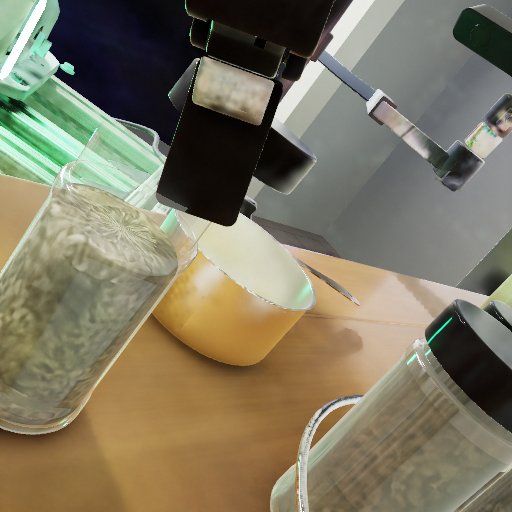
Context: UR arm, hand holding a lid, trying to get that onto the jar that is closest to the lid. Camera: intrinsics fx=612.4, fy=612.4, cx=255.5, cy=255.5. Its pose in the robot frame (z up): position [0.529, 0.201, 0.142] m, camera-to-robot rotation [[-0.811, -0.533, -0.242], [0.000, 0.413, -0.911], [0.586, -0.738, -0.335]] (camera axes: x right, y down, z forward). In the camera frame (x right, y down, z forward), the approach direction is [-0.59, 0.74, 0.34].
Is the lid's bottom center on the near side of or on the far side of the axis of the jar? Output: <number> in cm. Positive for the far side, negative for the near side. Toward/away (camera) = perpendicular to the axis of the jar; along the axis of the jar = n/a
1.3
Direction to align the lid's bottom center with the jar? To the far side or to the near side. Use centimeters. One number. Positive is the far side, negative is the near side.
-1.3
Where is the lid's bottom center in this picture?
(230, 144)
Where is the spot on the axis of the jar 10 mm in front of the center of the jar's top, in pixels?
(154, 178)
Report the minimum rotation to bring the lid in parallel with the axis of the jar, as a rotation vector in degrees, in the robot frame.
[-4, 4, 0]
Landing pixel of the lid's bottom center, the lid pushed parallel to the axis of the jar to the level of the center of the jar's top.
(179, 216)
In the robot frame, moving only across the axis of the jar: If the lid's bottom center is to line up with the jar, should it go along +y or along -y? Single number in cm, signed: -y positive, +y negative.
-1.3
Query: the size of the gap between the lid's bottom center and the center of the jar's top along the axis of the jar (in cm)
2.7
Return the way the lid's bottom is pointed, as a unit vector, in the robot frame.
[0.06, 0.08, -1.00]
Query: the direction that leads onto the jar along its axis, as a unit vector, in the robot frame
[0.00, 0.00, -1.00]
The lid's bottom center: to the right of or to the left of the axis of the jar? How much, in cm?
1.2 cm right
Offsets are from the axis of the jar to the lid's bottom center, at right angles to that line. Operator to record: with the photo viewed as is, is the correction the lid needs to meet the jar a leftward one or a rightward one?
Leftward
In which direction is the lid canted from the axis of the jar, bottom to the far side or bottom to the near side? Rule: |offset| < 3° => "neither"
near side
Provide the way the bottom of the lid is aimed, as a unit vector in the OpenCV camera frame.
[-0.63, 0.73, 0.25]
